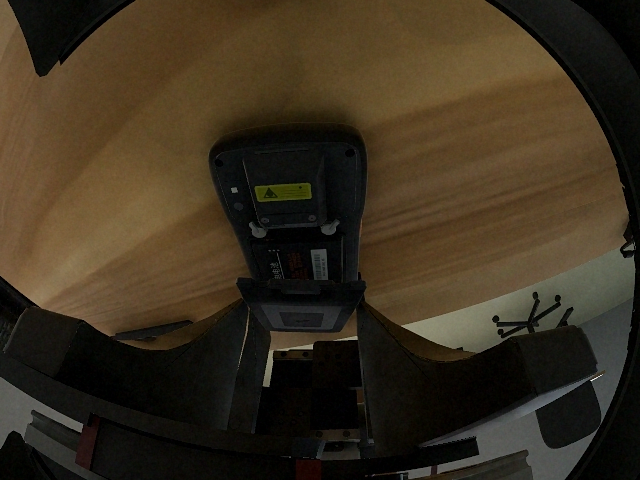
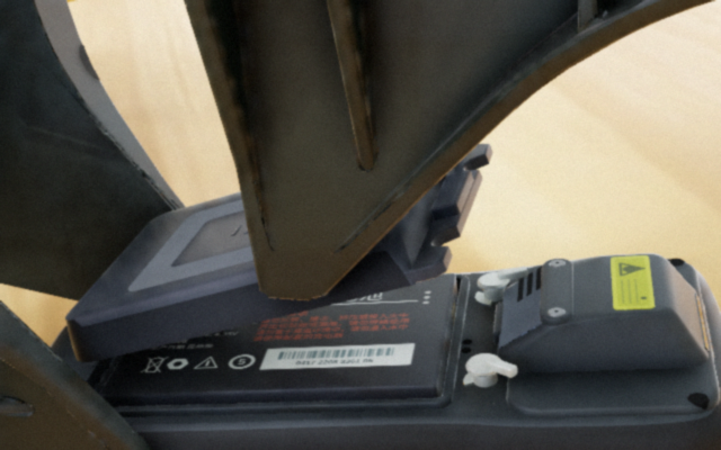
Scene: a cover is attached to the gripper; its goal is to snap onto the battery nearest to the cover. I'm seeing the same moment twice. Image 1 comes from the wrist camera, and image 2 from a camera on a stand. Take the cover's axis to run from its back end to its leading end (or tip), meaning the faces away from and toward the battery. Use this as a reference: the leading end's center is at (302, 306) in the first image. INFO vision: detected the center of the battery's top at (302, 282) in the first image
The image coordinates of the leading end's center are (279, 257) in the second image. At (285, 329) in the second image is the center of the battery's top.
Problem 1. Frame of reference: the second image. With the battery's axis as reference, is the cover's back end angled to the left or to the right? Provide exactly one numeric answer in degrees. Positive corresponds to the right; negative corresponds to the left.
-13
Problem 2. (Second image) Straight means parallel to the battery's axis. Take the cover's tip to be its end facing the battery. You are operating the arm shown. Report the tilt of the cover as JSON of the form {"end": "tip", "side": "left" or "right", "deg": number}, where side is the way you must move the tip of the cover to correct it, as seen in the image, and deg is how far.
{"end": "tip", "side": "left", "deg": 13}
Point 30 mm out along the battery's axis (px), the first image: (300, 325)
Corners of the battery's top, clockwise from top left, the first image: (249, 244), (342, 241), (341, 309), (274, 310)
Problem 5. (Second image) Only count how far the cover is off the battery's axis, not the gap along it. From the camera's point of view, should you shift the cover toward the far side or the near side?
The far side
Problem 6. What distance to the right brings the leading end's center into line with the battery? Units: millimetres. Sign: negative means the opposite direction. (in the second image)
-1.7
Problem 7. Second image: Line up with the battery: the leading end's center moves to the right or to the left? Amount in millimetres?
1.7 mm left
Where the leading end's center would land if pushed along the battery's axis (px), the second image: (293, 331)
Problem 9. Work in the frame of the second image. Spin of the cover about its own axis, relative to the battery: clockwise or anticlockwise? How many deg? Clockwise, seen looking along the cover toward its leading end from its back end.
6 deg clockwise
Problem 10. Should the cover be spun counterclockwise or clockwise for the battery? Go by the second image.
Counterclockwise
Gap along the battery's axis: 18.4 mm
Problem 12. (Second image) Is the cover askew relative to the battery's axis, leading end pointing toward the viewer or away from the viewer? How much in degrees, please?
5 deg toward
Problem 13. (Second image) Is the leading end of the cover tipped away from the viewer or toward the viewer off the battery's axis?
Toward
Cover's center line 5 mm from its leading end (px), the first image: (302, 314)
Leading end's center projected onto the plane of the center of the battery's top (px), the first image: (303, 280)
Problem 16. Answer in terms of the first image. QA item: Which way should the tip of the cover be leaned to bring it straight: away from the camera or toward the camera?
The tip should be leaned 14° away from the camera.
